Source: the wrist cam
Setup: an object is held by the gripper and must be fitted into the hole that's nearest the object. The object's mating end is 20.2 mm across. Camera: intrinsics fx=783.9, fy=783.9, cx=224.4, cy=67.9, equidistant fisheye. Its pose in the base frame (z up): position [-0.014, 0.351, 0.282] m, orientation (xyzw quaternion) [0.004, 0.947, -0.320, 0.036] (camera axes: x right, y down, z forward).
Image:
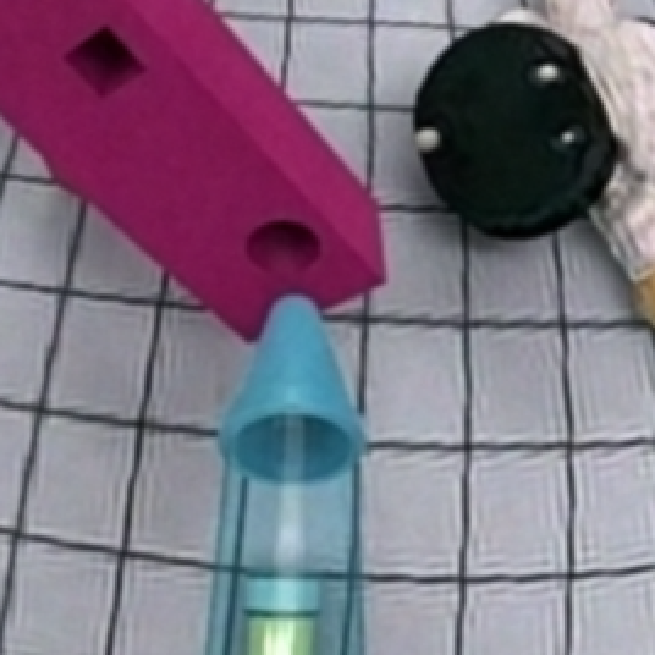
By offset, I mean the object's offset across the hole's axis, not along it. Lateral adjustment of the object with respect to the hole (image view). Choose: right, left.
Left
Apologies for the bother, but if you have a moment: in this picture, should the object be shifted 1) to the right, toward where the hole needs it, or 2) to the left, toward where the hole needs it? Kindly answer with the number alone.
2
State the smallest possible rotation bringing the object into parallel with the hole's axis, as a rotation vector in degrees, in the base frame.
[-5, 0, 0]
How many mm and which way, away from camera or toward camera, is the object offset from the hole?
3 mm away from the camera.
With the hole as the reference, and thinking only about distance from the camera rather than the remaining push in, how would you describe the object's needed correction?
Closer to the camera
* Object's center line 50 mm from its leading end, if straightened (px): [290, 474]
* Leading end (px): [294, 308]
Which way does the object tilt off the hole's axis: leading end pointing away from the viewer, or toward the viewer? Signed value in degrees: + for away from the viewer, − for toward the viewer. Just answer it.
5
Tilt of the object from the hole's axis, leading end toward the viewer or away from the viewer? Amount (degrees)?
Away, 5 degrees
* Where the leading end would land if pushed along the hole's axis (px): [295, 257]
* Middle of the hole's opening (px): [283, 248]
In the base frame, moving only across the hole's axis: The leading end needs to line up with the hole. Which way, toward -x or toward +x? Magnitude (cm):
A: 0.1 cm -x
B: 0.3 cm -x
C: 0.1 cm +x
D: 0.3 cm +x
D
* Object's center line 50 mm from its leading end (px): [291, 463]
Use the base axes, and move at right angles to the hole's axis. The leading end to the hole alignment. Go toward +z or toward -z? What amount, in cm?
+z, 0.3 cm
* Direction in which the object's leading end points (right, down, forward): [0.08, -0.44, 0.89]
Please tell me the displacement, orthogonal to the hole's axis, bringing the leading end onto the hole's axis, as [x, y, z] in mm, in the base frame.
[3.4, -1.4, 3.2]
